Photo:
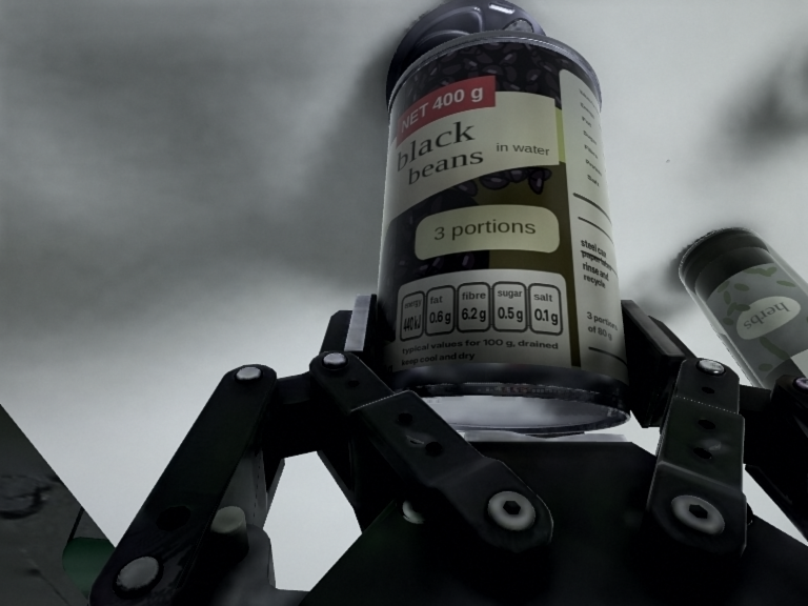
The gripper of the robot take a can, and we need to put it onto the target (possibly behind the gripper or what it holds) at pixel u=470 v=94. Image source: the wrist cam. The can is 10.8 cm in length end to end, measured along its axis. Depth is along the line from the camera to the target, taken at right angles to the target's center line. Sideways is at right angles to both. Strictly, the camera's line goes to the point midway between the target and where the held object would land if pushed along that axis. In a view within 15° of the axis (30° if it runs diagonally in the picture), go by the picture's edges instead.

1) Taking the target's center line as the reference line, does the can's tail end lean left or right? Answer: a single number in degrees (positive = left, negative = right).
+17

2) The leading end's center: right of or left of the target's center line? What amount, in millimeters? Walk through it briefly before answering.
Leading end at (491, 117), target at (470, 94)
Gap along the axis ≈ 23.6 mm
Pushed straight on, it lands at (480, 93)
Its miss has a component of 9.7 px right
Scale that way ≈ 2.63 px/mm
Offset = 9.7 / 2.63 = 3.7 mm
So: Right, 3.7 mm

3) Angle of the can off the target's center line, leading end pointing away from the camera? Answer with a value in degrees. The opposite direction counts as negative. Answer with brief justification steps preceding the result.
Leading end at (491, 117)
50 mm back along its center line: (492, 240)
If it were straight, that would be at (521, 187)
The difference has a component of 46.7 px away from the camera
At about 2.64 px/mm, that's 46.7 / 2.64 = 17.7 mm
Its tail end leans asin(17.7 / 50) = 21° that way, so its leading end points towards the camera
So: -21
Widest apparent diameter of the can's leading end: 213 px
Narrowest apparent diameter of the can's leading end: 147 px
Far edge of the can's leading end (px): (523, 172)
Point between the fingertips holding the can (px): (485, 315)
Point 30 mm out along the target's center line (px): (483, 126)
